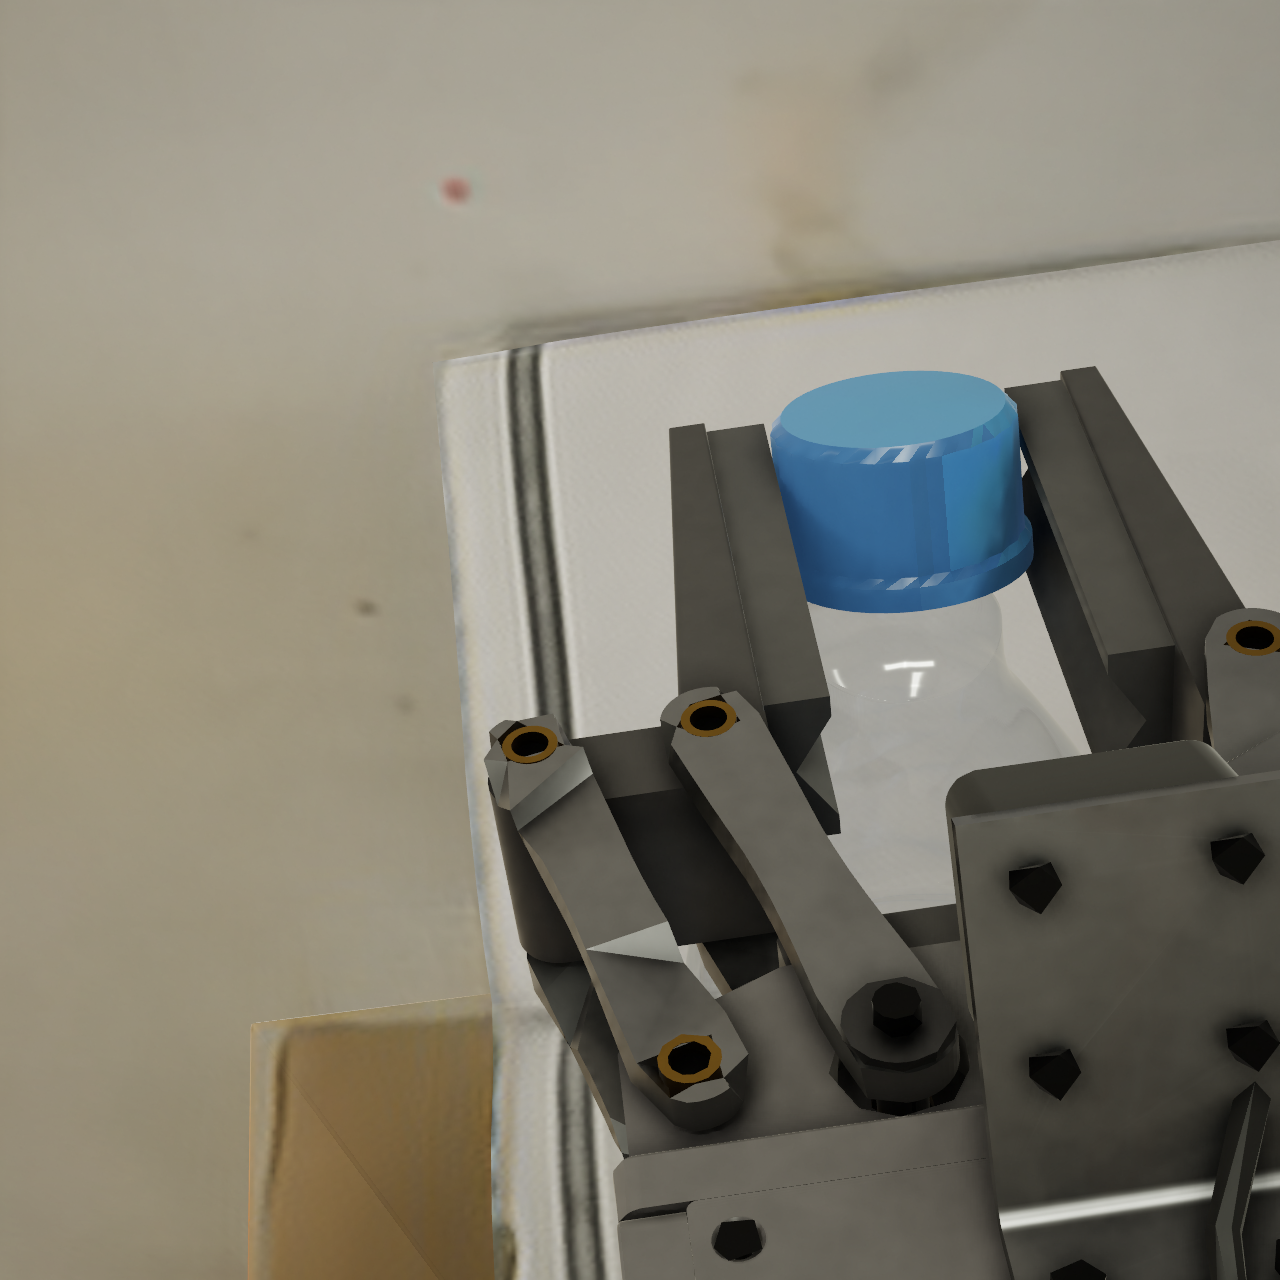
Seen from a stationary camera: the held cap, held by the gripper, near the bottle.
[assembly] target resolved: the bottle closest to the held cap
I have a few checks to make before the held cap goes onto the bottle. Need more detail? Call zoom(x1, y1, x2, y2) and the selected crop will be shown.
zoom(670, 400, 1110, 840)
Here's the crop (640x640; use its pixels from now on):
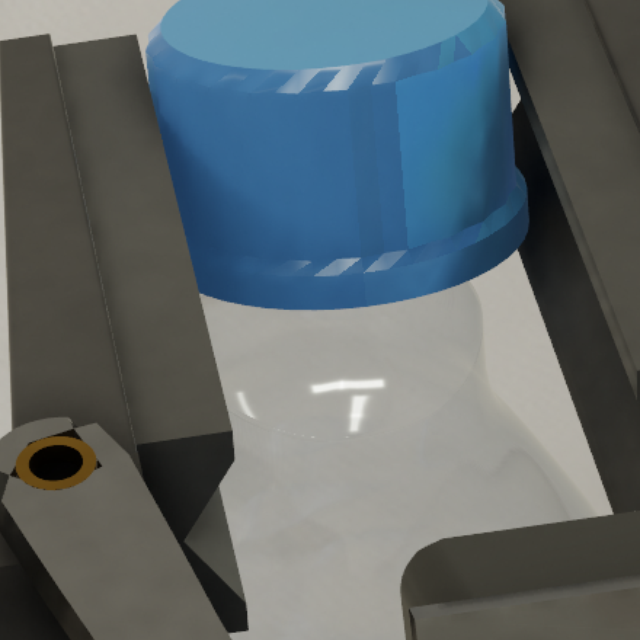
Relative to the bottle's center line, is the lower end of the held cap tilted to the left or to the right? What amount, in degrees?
0 degrees
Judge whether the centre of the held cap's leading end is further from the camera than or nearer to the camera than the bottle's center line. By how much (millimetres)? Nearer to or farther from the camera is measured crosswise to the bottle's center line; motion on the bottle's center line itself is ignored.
5 mm further
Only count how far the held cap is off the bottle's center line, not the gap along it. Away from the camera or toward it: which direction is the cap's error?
Away from the camera.
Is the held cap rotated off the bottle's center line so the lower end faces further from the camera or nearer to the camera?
nearer
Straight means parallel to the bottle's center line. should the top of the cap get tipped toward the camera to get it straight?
yes
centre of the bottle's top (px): (335, 326)
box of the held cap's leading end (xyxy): [157, 163, 529, 311]
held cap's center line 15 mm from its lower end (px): (328, 75)
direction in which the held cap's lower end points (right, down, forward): [0.12, 0.90, 0.41]
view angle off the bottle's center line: 44 degrees
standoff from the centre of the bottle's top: 7 mm
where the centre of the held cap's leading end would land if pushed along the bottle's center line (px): (346, 286)
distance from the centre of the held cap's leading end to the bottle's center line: 5 mm
